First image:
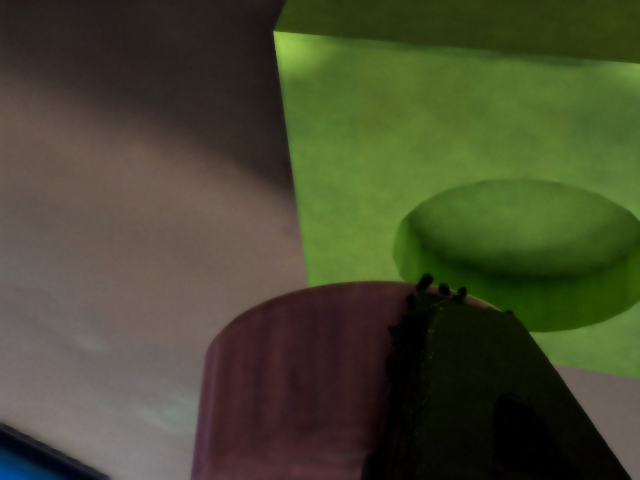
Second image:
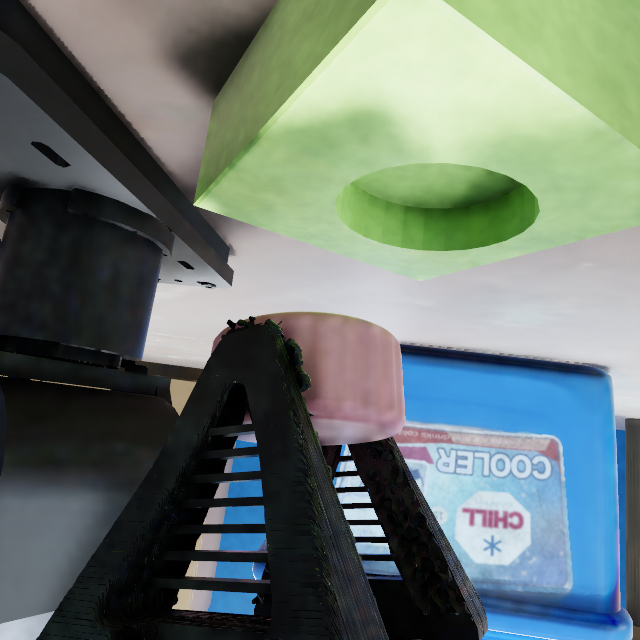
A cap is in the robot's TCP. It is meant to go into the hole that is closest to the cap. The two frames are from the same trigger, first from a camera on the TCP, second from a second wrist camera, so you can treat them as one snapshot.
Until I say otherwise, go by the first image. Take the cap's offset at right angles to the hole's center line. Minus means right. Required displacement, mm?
-25 mm
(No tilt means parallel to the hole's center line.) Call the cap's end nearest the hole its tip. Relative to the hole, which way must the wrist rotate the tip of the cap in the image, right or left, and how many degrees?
Right, 13 degrees
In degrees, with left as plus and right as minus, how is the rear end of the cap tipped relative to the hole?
-13°
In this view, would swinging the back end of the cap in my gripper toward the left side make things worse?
No
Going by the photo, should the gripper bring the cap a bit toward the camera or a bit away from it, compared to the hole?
A bit away from the camera, 21 mm.
